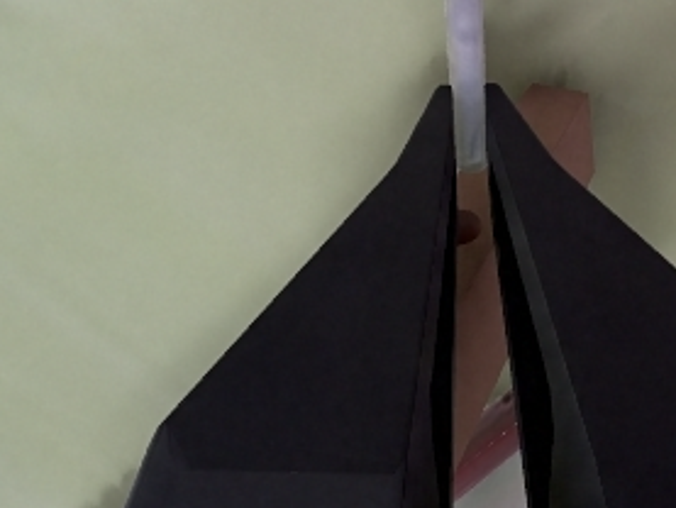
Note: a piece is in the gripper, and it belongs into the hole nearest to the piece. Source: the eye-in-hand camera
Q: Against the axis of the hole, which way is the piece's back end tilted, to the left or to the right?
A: Right
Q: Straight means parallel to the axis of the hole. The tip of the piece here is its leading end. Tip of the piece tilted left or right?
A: Left
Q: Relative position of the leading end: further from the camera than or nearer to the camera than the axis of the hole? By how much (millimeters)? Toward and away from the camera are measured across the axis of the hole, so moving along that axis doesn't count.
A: 1 mm nearer
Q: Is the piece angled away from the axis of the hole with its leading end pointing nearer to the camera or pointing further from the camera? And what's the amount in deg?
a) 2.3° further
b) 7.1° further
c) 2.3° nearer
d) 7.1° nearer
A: b
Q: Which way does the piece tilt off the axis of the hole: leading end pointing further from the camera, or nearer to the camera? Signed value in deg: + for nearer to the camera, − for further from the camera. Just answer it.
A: -7.1
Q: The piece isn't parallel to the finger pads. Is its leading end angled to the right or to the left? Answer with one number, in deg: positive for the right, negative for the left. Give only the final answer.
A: 0.4
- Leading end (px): (471, 164)
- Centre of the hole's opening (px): (457, 226)
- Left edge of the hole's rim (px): (433, 229)
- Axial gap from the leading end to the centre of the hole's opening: 15 mm
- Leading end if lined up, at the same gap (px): (450, 165)
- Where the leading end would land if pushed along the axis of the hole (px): (478, 226)
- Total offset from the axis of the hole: 5 mm
